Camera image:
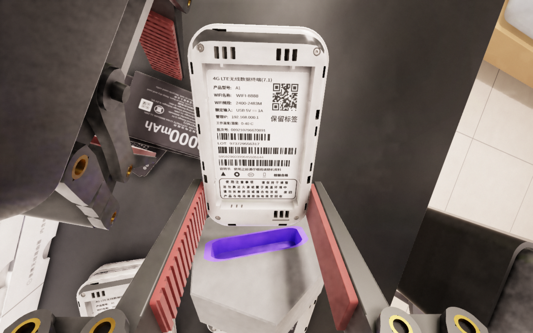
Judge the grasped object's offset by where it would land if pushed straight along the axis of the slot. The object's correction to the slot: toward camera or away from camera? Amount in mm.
Toward camera, 2.8 mm.

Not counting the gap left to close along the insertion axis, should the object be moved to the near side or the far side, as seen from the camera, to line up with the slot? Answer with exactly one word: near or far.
near

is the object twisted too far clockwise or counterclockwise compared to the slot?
clockwise

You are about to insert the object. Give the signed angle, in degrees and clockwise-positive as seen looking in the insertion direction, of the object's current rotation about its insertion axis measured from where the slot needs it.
+11°

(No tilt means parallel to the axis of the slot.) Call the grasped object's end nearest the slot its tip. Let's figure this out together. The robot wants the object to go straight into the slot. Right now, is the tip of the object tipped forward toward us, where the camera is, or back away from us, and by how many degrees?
Forward toward us, 8 degrees.
